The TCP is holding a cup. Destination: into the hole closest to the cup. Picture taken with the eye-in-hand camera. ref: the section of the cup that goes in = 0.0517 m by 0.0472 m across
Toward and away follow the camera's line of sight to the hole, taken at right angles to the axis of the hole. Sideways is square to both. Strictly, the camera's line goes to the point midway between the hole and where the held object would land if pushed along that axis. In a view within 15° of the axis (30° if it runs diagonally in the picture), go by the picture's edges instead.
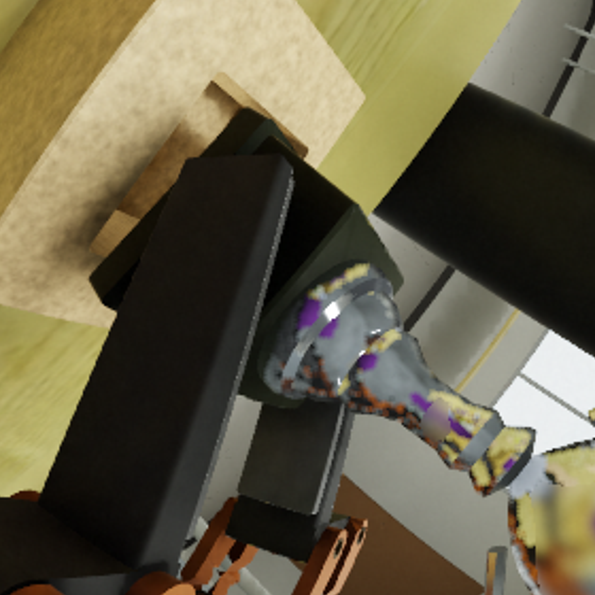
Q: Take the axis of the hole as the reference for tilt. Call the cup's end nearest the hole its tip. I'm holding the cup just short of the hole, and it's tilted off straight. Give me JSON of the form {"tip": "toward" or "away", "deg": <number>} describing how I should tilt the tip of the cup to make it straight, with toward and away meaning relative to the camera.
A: {"tip": "toward", "deg": 5}
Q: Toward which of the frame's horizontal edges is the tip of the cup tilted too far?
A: Toward the bottom edge
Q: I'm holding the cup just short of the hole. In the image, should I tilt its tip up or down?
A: Up
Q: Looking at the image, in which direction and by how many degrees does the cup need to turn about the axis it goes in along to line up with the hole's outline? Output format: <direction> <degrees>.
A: counterclockwise 10
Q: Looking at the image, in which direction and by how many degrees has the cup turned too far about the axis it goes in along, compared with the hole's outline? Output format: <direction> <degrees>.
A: clockwise 10
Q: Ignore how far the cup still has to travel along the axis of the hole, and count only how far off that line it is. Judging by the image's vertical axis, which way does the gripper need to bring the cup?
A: Up
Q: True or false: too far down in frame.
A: True
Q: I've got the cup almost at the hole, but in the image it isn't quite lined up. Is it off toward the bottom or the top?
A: bottom
